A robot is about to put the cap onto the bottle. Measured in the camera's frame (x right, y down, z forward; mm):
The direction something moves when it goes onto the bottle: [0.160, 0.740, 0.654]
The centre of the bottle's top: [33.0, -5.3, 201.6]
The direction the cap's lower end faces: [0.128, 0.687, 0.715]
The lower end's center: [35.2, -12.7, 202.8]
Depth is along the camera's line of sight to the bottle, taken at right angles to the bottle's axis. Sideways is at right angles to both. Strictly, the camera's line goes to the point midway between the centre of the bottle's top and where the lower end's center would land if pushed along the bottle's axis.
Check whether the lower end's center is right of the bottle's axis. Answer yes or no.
yes
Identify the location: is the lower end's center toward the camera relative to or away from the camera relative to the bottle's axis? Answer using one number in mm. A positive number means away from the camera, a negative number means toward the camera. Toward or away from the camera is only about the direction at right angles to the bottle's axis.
6
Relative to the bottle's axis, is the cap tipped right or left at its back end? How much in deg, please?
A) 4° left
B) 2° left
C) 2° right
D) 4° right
C
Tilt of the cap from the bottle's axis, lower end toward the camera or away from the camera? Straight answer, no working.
away
